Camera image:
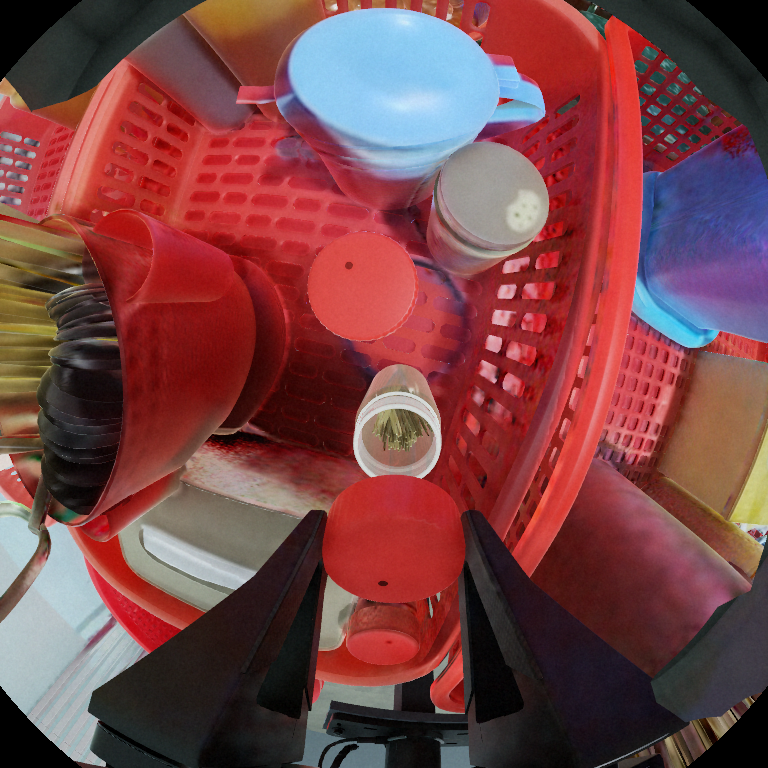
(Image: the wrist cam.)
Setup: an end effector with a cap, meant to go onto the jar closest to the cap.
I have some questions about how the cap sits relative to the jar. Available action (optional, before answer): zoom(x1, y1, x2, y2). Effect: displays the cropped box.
zoom(240, 320, 540, 620)
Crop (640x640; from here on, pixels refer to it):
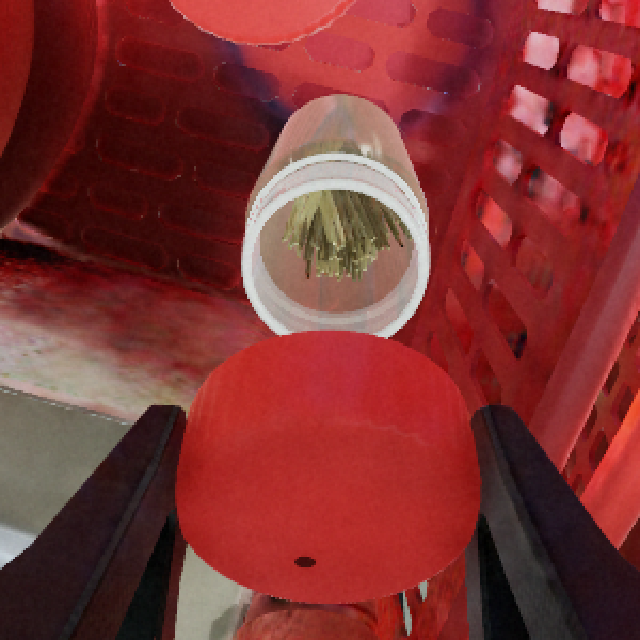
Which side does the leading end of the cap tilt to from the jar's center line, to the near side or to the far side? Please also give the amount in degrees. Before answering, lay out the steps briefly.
Leading end at (328, 442)
10 mm back along its center line: (328, 490)
If it were straight, that would be at (326, 482)
The difference has a component of 8.4 px to the far side
At about 5.43 px/mm, that's 8.4 / 5.43 = 1.5 mm
Its rear end leans asin(1.5 / 10) = 9° that way, so its leading end points to the near side
Answer: 9° to the near side
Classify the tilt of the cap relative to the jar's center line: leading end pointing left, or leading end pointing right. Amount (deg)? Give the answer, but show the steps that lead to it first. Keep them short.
Leading end at (328, 442)
10 mm back along its center line: (328, 490)
If it were straight, that would be at (326, 482)
The difference has a component of 1.6 px right
At about 7.23 px/mm, that's 1.6 / 7.23 = 0.2 mm
Its rear end leans asin(0.2 / 10) = 1° that way, so its leading end points left
Answer: 1° left
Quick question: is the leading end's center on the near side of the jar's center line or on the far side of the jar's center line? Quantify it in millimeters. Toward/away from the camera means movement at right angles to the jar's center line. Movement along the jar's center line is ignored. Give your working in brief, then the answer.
Leading end at (328, 442), jar at (335, 270)
Gap along the axis ≈ 32.0 mm
Pushed straight on, it lands at (333, 346)
Its miss has a component of 76.0 px to the far side
Scale that way ≈ 4.85 px/mm
Offset = 76.0 / 4.85 = 15.7 mm
Answer: 15.7 mm to the far side
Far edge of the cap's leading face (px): (323, 530)
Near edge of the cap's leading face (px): (335, 328)
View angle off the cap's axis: 44°
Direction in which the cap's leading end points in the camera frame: [0.04, -0.34, 0.94]
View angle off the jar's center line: 21°
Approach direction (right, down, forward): [0.05, -0.19, 0.98]
